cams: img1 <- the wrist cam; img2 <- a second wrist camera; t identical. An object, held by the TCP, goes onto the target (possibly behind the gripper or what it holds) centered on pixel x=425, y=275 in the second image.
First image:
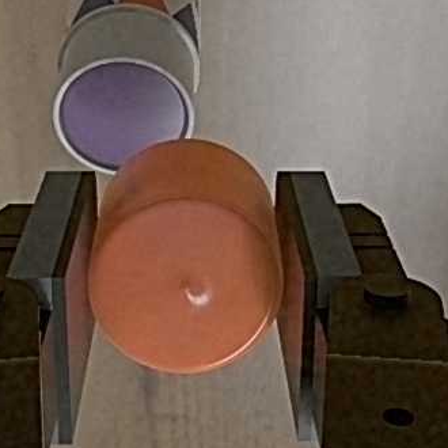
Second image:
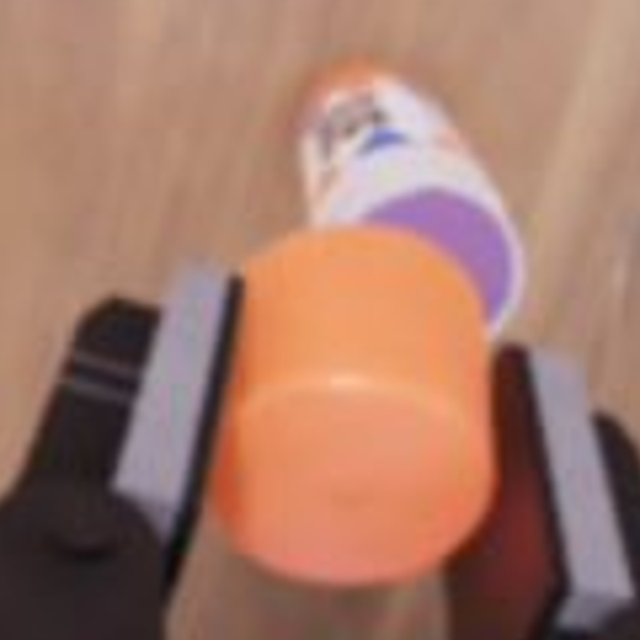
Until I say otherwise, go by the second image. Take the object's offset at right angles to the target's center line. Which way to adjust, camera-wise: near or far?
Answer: Far.

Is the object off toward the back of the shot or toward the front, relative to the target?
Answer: Toward the front

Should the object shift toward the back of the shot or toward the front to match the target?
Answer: Toward the back

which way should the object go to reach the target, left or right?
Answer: right

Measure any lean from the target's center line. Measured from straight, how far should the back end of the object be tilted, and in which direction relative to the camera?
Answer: 15°, toward the camera

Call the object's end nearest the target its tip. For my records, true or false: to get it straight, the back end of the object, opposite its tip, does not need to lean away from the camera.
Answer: True

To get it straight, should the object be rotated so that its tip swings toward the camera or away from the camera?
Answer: Away from the camera

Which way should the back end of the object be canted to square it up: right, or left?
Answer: It should be canted right.

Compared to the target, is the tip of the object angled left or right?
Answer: Right.

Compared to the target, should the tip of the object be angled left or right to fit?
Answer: Left.
